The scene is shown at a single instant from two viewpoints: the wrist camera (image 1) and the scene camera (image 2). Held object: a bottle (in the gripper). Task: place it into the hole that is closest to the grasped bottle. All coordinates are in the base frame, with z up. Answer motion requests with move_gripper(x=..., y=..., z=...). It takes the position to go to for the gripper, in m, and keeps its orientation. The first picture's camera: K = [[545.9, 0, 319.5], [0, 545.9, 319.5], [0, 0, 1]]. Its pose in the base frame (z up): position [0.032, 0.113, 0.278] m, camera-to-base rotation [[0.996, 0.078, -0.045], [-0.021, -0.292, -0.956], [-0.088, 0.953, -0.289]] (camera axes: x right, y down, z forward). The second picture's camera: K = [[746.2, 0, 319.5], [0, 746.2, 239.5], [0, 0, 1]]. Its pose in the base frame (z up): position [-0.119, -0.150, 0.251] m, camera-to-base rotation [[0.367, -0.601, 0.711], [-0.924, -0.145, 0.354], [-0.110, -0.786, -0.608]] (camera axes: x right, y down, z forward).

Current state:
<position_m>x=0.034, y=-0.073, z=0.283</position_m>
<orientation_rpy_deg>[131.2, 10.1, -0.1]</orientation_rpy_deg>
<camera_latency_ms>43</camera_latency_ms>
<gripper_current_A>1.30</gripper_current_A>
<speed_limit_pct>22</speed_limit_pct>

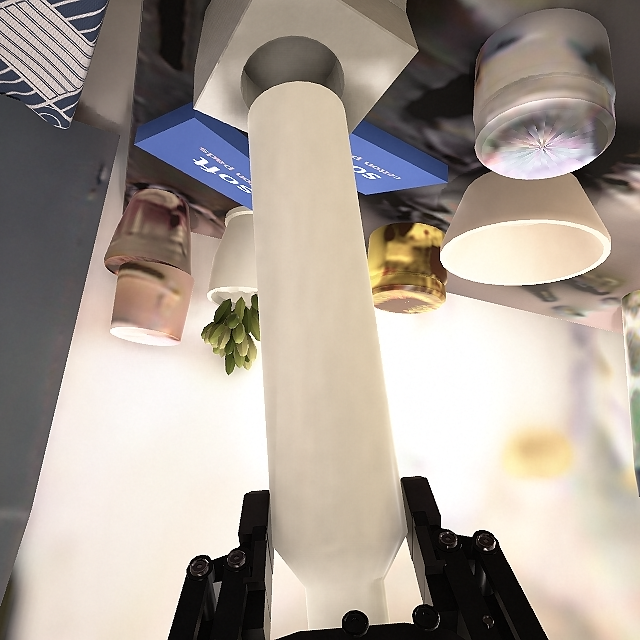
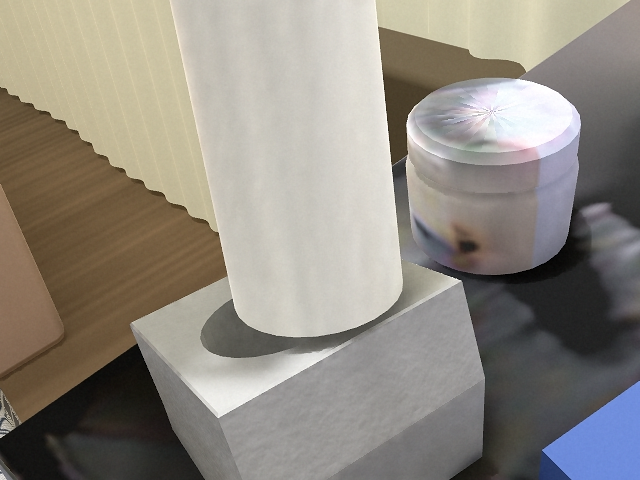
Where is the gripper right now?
x=0.034, y=-0.073, z=0.283
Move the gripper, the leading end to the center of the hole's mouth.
move_gripper(x=0.032, y=-0.062, z=0.275)
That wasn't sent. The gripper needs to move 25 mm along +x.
move_gripper(x=0.059, y=-0.073, z=0.283)
